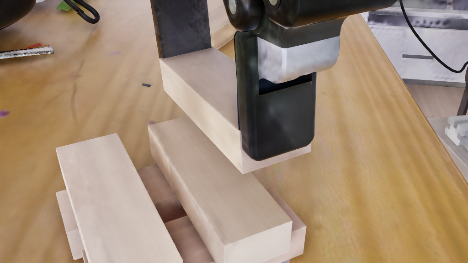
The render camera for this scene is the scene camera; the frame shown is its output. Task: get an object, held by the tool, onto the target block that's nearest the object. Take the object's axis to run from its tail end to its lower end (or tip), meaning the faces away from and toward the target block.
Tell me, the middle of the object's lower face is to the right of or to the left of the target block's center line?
right
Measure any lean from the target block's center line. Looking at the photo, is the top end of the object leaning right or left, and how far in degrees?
Left, 4°
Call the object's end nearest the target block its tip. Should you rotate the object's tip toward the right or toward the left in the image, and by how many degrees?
Toward the left, 4°
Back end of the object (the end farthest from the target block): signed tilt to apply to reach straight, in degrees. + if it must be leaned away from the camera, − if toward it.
-5°
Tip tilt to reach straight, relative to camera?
5° away from the camera.
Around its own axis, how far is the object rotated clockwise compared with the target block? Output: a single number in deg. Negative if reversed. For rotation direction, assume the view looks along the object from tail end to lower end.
0
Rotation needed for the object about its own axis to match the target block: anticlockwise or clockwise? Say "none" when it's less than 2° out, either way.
none
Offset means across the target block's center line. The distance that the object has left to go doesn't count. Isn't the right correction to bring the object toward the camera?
Yes
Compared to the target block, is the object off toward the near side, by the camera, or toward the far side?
Toward the far side, 10.3 mm.
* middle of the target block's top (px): x=210, y=166
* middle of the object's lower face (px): x=226, y=116
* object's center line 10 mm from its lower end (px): x=224, y=92
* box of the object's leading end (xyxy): [163, 77, 311, 174]
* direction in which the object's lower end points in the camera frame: [0.07, 0.87, 0.48]
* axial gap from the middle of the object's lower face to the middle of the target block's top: 15.4 mm
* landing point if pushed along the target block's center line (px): x=227, y=150
